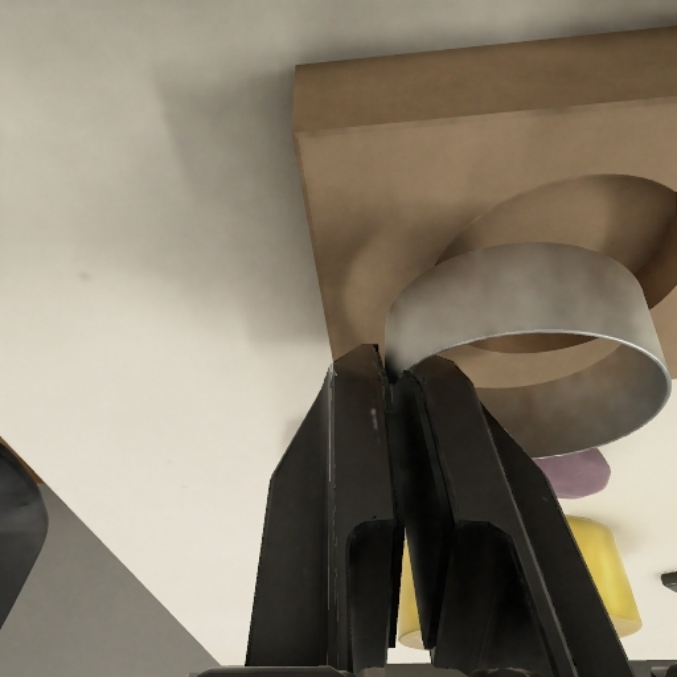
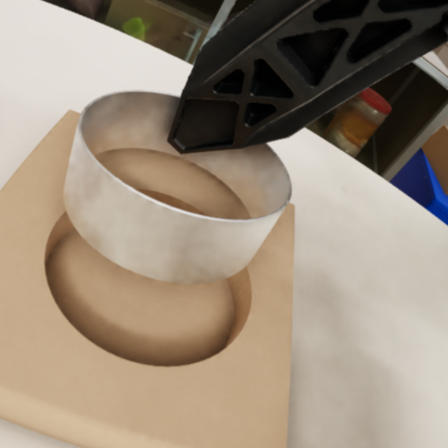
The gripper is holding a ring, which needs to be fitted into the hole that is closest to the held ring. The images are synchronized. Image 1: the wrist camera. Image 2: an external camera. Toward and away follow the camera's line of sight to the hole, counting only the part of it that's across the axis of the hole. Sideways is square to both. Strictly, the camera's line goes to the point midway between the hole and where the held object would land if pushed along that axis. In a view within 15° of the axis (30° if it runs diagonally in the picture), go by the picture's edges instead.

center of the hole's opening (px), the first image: (555, 280)
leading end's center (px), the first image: (507, 328)
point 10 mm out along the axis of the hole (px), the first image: (569, 319)
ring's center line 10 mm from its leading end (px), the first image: (513, 372)
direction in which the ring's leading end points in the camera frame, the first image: [0.07, -0.82, 0.57]
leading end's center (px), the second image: (165, 204)
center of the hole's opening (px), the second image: (154, 265)
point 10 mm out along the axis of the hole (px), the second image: (167, 237)
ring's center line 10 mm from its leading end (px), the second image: (179, 170)
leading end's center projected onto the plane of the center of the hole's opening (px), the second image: (153, 229)
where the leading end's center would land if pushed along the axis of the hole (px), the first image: (498, 294)
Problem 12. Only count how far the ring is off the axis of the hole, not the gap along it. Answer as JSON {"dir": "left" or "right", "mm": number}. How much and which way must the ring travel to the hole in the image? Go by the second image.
{"dir": "right", "mm": 3.6}
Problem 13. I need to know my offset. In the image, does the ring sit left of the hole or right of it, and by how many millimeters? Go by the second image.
Left of it, 3.6 mm
